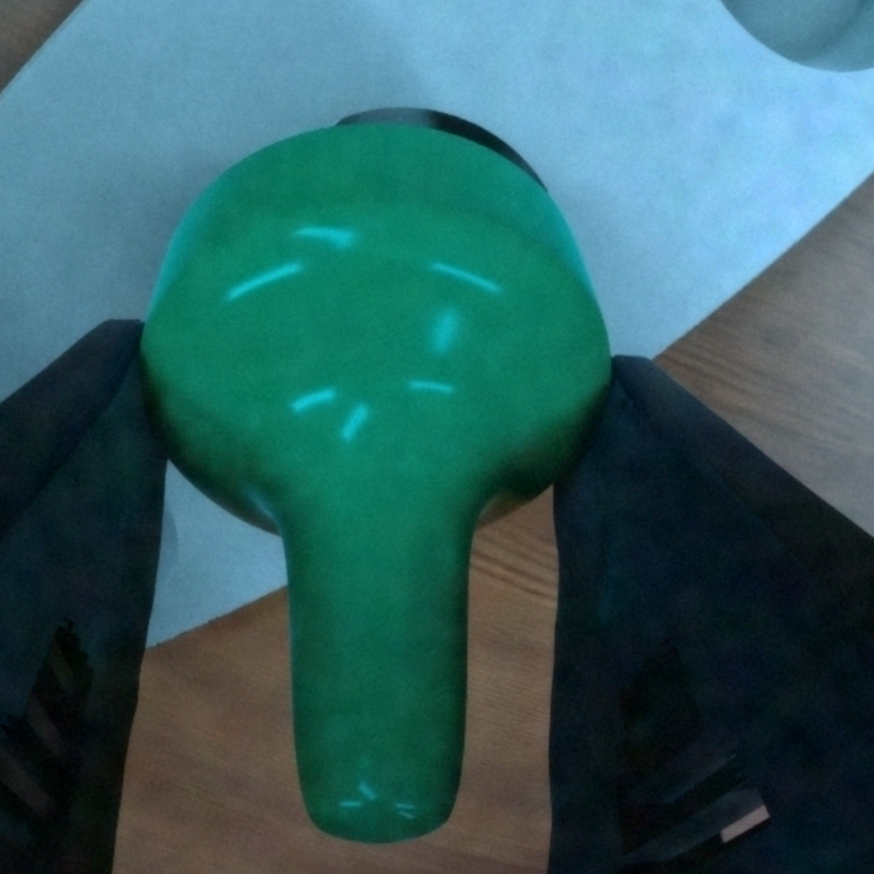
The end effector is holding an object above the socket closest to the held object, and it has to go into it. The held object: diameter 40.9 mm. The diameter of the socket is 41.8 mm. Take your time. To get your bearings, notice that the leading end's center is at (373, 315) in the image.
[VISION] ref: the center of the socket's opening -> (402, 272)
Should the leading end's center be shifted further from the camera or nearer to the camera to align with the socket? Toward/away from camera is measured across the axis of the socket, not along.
Further
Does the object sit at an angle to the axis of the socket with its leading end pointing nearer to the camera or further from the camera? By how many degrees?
Nearer, 15 degrees
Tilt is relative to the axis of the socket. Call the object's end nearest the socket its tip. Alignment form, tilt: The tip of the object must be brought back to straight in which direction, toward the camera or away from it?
The tip must be brought back 15° away from the camera.
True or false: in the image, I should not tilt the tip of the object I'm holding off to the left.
True
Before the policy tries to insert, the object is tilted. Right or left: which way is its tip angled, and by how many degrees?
Left, 14 degrees
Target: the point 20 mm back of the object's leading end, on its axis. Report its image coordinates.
(375, 477)
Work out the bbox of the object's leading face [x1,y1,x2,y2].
[162, 123, 582, 451]
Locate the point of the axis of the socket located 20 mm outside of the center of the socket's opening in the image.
(380, 331)
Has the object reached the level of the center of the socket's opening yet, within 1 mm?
No
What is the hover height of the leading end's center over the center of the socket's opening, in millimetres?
23.0 mm
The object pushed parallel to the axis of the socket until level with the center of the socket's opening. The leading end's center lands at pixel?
(400, 250)
